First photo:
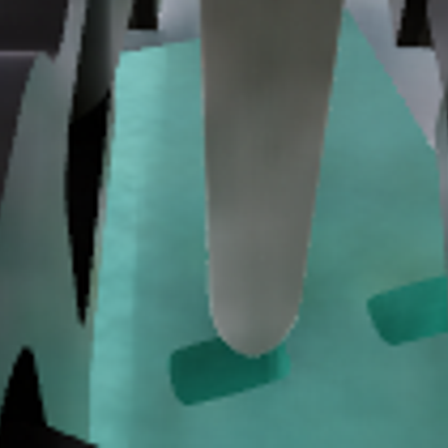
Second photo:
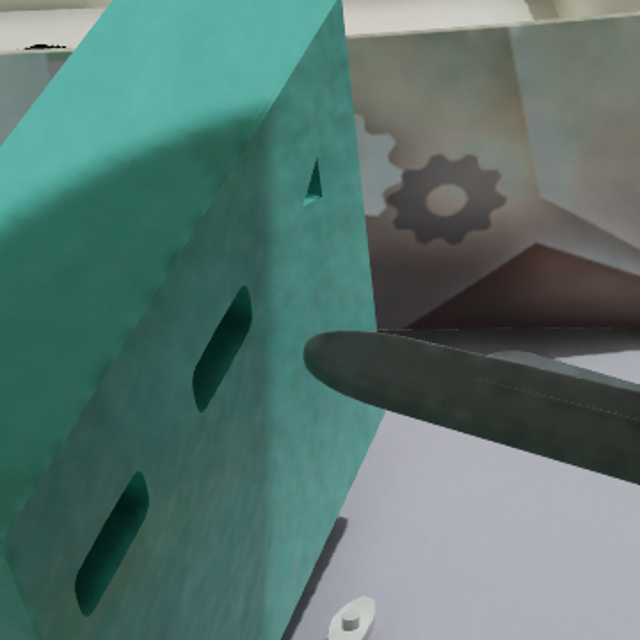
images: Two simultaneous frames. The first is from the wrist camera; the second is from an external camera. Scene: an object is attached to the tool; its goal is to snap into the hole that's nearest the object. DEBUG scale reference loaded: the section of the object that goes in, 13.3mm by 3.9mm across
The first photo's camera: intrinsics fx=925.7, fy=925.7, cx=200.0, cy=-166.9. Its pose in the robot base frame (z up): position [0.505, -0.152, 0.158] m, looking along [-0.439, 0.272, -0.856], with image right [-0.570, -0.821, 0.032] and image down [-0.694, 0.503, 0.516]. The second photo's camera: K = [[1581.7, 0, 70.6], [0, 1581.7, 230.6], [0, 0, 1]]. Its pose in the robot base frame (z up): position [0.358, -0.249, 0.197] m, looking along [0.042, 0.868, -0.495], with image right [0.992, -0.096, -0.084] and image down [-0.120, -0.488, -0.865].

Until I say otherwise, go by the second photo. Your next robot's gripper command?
Roll the object 15° counterclockwise, as seen from its tail end. Shift the object 2.3 mm down in the image and 5.0 mm away from the camera. Then push it straight in.
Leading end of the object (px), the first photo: [252, 347]
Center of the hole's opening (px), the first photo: [229, 364]
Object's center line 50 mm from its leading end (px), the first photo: [264, 82]
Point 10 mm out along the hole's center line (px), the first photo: [230, 325]
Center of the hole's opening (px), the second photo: [223, 347]
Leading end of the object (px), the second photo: [304, 348]
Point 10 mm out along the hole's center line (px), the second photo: [293, 364]
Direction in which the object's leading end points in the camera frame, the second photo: [-0.87, -0.21, 0.44]
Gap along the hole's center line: 12.6 mm
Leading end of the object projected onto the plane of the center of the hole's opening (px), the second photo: [213, 327]
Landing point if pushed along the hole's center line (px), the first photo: [249, 396]
